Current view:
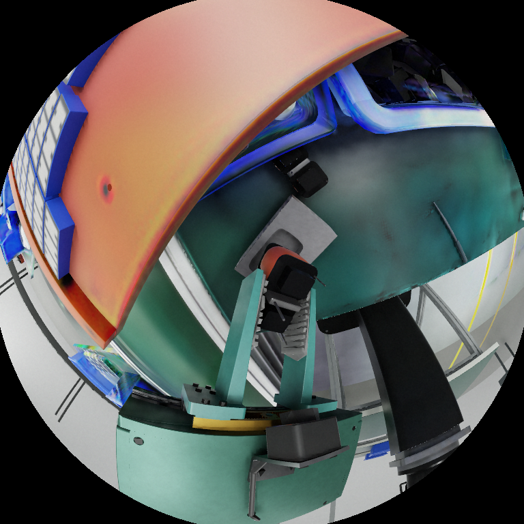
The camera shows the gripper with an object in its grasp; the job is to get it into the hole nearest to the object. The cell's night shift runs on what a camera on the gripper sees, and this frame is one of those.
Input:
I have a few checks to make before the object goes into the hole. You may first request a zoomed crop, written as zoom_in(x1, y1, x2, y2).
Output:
zoom_in(170, 210, 320, 360)
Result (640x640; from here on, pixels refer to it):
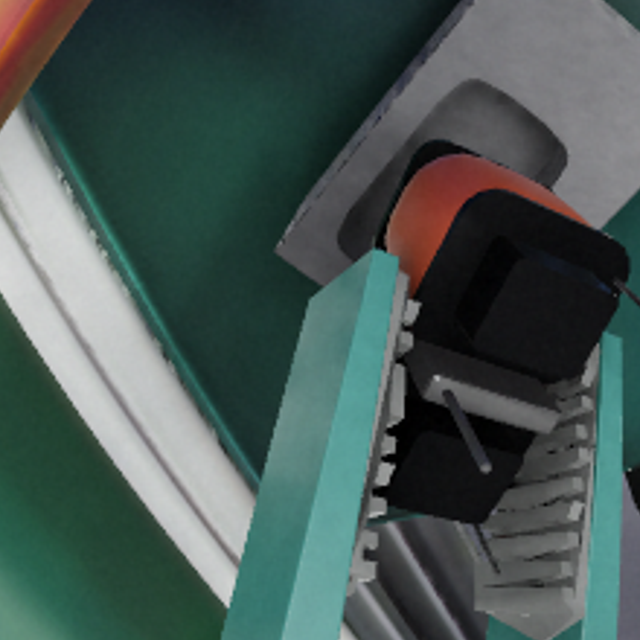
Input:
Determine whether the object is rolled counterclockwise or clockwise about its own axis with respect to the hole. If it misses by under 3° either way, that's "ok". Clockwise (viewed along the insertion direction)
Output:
counterclockwise
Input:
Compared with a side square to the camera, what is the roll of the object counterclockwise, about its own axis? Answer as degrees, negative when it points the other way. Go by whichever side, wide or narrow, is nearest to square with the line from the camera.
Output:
35
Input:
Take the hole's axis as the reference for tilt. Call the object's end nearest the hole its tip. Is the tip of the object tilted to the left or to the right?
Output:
The tip is tilted to the left.
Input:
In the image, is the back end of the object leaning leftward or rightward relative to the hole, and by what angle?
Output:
Rightward, 19°
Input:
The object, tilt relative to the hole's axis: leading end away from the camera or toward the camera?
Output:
away
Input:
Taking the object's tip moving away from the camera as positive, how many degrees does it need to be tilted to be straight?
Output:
-8°
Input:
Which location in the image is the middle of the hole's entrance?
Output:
(448, 200)
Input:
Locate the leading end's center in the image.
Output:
(430, 292)
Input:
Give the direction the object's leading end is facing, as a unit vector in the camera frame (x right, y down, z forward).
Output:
[-0.21, -0.34, 0.92]
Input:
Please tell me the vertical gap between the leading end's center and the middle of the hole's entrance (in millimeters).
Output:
41.2 mm
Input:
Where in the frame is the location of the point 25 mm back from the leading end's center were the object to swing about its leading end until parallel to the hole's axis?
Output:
(414, 374)
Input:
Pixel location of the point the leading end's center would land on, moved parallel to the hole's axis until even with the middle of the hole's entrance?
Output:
(448, 199)
